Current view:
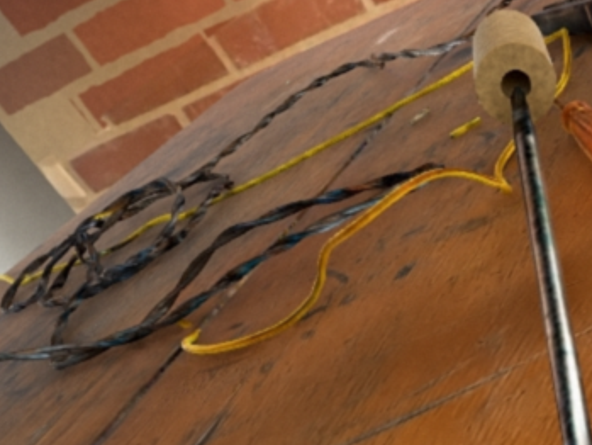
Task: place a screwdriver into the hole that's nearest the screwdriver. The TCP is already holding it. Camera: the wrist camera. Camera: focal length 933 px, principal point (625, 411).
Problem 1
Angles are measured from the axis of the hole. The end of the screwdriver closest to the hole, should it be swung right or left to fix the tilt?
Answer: It should be swung right.

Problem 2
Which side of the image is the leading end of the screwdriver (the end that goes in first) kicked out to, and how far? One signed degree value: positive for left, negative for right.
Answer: 2.1°

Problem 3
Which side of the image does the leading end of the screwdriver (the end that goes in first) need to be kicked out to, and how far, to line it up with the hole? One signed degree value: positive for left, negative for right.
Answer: -2.1°

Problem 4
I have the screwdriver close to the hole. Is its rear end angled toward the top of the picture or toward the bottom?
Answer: Bottom
